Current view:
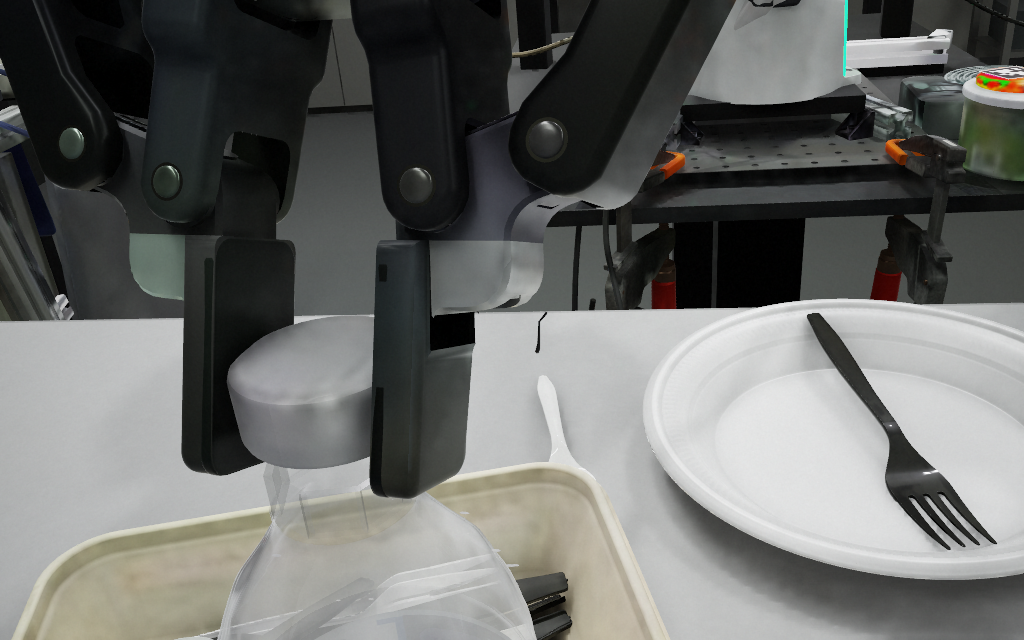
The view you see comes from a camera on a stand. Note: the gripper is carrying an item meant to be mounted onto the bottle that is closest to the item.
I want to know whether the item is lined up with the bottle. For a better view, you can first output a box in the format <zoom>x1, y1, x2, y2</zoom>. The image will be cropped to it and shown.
<zoom>140, 320, 450, 630</zoom>
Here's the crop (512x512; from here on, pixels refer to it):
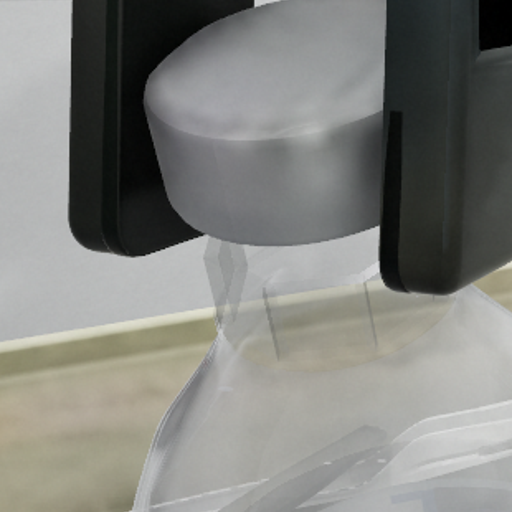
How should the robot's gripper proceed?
Move the item 1.9 mm nearer to the camera. Then slide it straight on.
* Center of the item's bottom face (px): [320, 163]
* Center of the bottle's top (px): [325, 217]
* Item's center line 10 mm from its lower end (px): [302, 74]
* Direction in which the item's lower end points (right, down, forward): [0.09, 0.89, 0.44]
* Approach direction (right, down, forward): [0.08, 0.89, 0.45]
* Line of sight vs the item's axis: 59.5°
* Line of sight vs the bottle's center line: 56.6°
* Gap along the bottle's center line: 5.1 mm
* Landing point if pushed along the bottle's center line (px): [329, 205]
